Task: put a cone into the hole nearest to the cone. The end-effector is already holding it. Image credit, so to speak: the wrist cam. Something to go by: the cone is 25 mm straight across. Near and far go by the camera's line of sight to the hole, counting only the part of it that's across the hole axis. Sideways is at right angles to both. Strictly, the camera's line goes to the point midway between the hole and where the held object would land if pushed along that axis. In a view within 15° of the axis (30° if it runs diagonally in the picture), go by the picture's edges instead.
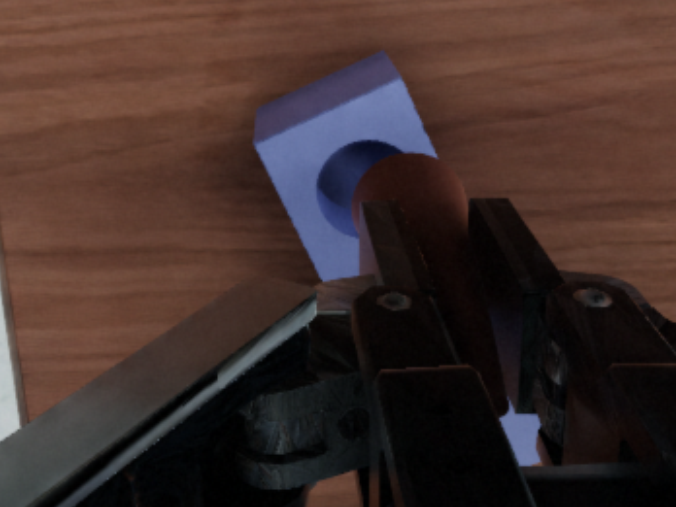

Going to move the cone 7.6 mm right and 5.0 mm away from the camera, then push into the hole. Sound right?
No. That move goes the wrong way. Move the cone 7.6 mm left and 5.0 mm away from the camera. Then guide it straight in.
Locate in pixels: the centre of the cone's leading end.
(408, 207)
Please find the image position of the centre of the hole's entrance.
(368, 190)
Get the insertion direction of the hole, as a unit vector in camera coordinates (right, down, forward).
[0.03, -0.23, 0.97]
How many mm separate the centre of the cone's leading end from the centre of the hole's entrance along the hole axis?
32.0 mm
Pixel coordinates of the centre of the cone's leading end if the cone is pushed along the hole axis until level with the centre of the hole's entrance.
(390, 163)
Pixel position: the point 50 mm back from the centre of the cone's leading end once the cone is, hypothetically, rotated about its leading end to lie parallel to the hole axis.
(452, 313)
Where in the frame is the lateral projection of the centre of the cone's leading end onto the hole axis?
(382, 238)
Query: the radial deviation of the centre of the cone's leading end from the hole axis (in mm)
9.0 mm
